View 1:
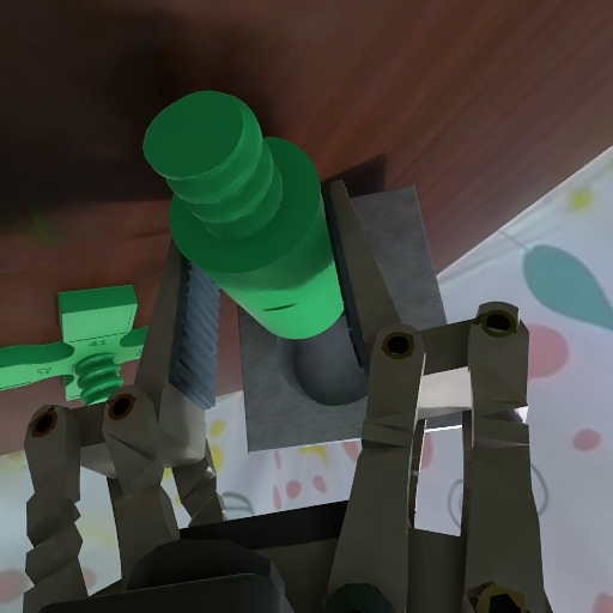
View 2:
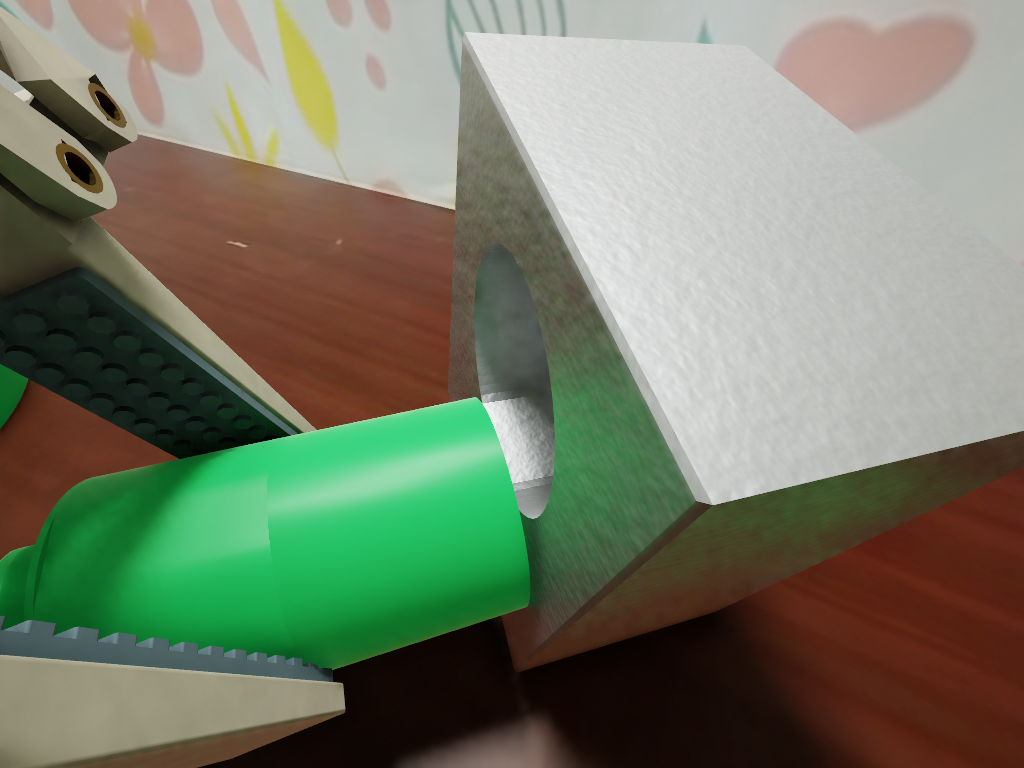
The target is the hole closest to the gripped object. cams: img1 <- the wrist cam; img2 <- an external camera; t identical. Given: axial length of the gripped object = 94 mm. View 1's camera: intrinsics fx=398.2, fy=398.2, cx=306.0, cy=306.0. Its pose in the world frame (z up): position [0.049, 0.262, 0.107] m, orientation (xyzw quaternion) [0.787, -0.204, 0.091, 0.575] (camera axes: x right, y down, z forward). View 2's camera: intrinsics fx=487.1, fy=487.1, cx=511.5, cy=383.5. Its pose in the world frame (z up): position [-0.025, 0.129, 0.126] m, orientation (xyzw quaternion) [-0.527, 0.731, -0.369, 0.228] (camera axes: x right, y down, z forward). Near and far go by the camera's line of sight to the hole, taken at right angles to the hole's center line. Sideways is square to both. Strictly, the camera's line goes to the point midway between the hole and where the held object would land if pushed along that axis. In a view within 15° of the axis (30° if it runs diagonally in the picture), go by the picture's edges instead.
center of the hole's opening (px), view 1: (332, 345)
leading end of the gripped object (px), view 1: (298, 290)
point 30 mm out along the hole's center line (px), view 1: (323, 328)
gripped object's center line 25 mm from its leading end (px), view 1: (283, 265)
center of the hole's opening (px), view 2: (505, 382)
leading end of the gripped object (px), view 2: (495, 498)
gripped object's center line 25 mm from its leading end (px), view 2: (369, 531)
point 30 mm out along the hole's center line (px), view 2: (324, 408)
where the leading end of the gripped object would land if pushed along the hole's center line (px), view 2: (504, 496)
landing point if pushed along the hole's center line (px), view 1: (299, 291)
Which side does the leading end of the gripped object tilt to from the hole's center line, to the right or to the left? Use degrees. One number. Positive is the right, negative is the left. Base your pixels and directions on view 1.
0.9
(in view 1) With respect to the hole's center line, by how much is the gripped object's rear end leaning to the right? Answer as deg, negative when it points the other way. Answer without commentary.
-0.9
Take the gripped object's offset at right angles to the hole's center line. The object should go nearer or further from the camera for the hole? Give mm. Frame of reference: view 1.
Nearer, 27.2 mm.
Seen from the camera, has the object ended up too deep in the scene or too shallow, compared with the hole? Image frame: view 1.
Too deep
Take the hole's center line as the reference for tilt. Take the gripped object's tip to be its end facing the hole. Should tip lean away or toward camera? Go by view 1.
away
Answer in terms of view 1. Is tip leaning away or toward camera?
toward
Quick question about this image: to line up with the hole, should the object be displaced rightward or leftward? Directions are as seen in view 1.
It should be displaced rightward.
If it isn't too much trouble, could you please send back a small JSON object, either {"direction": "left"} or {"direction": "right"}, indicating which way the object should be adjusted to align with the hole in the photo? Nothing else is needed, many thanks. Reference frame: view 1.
{"direction": "right"}
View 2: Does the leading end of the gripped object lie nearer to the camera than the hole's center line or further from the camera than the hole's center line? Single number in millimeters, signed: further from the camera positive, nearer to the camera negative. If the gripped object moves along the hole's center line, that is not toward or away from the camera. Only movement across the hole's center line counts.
17.3
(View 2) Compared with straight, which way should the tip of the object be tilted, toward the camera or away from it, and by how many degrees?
Away from the camera, 1.5°
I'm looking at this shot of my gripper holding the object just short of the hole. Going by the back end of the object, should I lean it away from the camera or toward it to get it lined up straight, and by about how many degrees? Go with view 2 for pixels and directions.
Toward the camera, 1.5°
